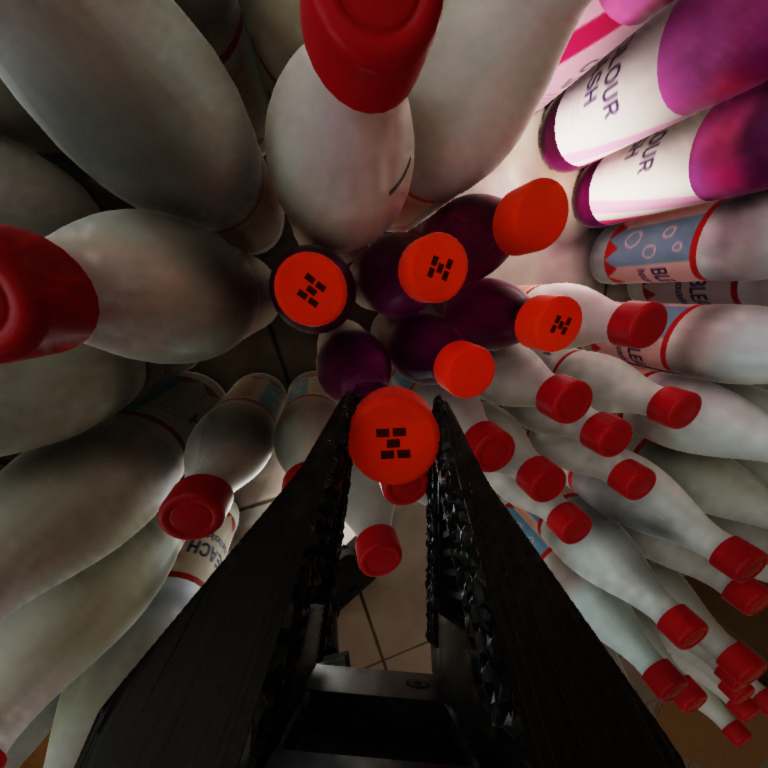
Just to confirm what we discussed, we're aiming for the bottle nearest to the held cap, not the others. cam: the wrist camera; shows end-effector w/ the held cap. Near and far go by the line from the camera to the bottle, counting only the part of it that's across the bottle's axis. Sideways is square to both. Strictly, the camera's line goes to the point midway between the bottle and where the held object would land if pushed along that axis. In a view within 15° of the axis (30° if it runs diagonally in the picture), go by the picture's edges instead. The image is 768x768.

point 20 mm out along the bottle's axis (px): (378, 418)
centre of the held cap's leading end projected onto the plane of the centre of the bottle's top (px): (373, 391)
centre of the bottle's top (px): (370, 401)
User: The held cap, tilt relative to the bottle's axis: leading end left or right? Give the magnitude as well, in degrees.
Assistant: right, 9°
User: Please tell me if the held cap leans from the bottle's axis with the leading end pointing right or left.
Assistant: right
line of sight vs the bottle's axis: 24°
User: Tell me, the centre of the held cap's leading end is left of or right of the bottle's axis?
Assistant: right
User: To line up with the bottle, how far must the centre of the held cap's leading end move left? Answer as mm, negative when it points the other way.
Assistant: 3.6
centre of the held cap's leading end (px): (392, 427)
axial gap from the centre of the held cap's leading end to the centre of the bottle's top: 38.0 mm
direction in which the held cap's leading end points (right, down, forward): [0.02, -0.15, 0.99]
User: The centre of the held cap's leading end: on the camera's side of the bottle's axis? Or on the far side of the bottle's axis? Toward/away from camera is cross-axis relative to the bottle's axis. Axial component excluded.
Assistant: camera's side
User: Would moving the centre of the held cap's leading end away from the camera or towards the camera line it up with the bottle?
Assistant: away
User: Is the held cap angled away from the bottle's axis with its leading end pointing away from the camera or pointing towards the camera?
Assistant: away
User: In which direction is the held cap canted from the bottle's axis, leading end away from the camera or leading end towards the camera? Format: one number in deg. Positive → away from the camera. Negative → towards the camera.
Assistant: 15
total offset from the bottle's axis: 5.3 mm
